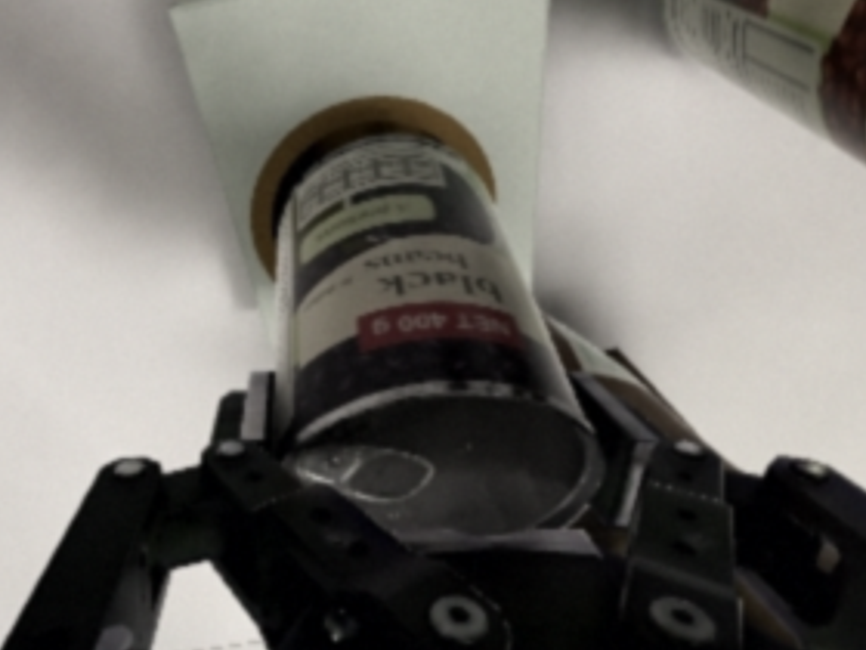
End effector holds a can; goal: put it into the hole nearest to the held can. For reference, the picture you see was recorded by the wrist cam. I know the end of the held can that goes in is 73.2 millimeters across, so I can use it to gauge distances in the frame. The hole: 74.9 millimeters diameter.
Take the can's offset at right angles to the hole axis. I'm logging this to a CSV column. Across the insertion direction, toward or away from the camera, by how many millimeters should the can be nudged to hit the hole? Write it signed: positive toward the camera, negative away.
-3.9
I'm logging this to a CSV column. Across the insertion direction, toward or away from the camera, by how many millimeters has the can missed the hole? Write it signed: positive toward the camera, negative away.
3.9
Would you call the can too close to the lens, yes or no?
Yes
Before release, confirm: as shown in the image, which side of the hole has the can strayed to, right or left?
Right
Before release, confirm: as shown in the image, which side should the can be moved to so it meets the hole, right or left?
Left
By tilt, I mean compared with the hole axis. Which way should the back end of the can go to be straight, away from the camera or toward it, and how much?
Toward the camera, 4.9 degrees.
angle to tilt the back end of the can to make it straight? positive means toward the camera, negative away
+4.9°
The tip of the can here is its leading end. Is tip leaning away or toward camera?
toward
